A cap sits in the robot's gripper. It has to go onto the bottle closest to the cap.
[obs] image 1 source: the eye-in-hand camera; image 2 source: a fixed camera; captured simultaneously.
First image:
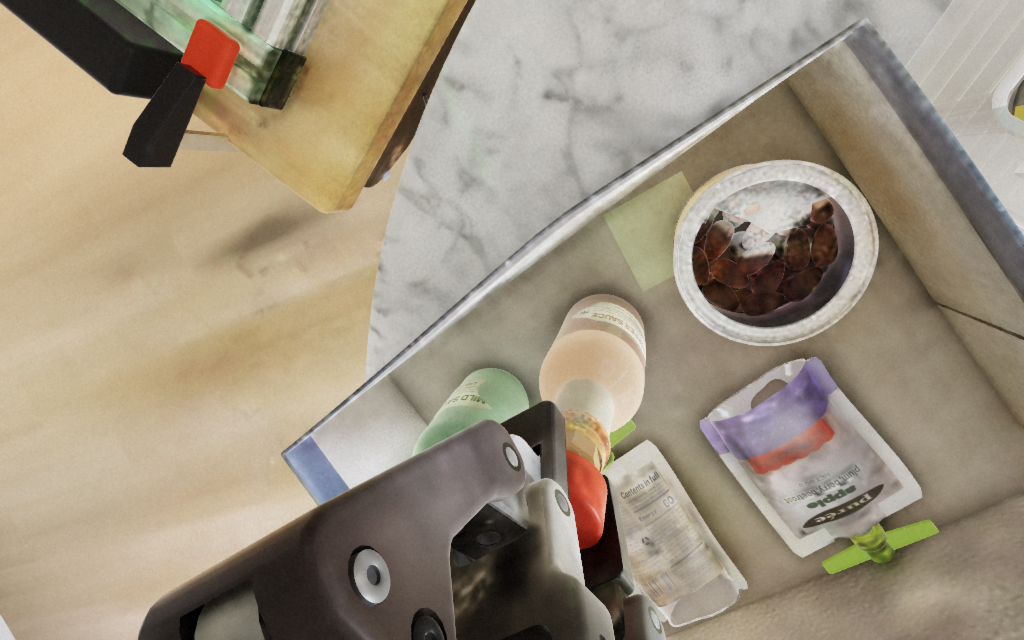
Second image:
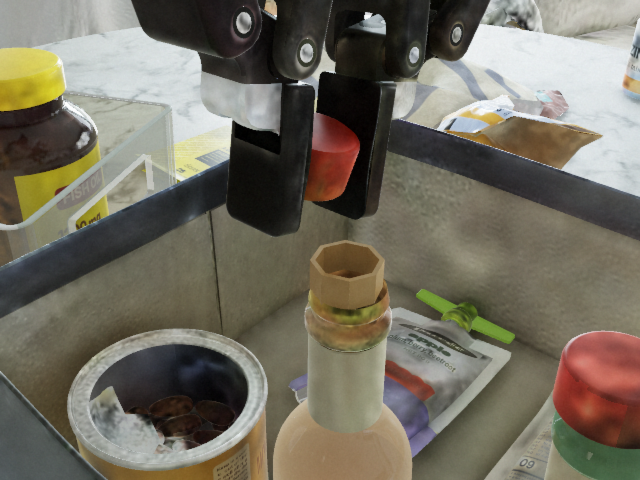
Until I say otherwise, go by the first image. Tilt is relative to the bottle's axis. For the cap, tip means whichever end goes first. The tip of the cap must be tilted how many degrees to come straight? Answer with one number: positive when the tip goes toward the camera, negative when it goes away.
-15°
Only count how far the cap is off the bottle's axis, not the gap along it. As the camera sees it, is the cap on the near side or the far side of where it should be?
the near side
